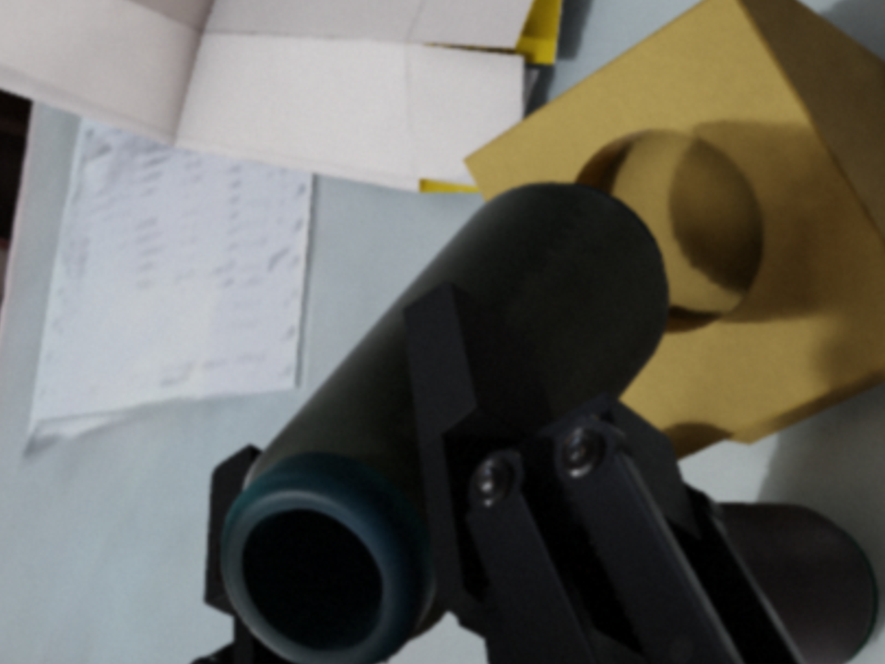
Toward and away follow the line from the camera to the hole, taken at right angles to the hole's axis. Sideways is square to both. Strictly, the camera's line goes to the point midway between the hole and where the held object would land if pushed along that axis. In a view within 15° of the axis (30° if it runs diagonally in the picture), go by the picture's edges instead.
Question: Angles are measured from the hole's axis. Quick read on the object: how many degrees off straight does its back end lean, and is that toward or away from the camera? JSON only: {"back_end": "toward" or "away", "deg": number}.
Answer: {"back_end": "toward", "deg": 6}
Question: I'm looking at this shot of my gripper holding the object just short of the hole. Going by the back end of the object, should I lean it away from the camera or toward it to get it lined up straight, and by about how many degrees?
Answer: Away from the camera, 6°
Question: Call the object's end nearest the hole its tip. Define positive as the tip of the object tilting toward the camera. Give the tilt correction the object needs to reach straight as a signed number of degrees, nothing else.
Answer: 6
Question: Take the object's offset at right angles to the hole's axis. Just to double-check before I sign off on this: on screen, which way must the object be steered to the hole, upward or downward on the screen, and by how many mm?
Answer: Upward, 2 mm
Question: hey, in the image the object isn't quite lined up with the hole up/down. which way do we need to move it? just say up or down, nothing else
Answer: up
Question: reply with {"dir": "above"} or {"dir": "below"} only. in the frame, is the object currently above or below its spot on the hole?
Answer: {"dir": "below"}
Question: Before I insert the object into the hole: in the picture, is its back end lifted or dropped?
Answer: Dropped
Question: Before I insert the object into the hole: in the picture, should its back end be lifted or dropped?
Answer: Lifted
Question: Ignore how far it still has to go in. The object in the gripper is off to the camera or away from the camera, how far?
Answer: Away from the camera, 4 mm.
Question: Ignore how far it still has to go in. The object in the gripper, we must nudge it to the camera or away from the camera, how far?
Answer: To the camera, 4 mm.
